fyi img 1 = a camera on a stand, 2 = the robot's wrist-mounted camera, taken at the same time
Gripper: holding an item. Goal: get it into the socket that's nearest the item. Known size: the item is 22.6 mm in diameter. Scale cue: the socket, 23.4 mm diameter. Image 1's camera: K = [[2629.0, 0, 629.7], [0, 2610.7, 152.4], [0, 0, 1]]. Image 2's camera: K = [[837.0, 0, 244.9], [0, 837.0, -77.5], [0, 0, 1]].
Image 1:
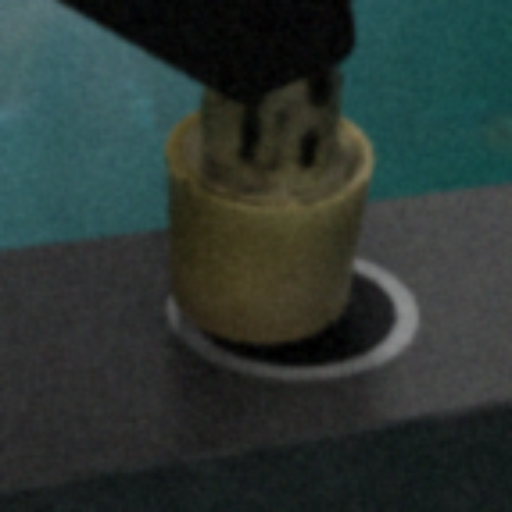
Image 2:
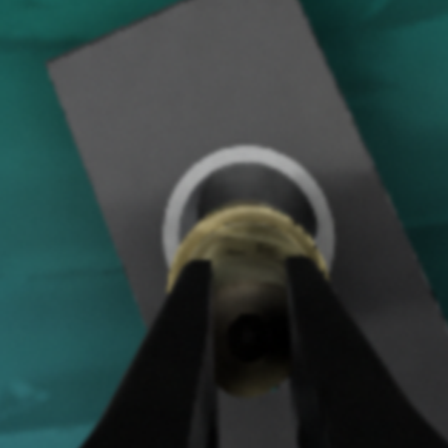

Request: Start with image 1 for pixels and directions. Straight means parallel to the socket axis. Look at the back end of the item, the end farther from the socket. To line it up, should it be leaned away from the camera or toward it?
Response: Away
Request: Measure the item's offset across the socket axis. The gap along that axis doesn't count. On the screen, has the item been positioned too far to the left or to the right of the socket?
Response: It has been positioned too far to the left.
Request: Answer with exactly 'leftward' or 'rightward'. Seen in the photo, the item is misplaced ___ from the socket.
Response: leftward
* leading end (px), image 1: [259, 291]
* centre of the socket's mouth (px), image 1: [294, 310]
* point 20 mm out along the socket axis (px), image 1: [305, 158]
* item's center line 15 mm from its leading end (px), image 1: [267, 184]
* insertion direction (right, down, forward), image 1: [-0.12, 0.87, 0.48]
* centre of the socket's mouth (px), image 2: [248, 235]
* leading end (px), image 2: [247, 264]
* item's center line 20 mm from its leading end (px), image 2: [249, 293]
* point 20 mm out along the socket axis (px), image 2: [237, 260]
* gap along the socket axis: 2.2 mm
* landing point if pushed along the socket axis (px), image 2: [248, 261]
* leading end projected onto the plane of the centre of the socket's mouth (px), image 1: [258, 307]
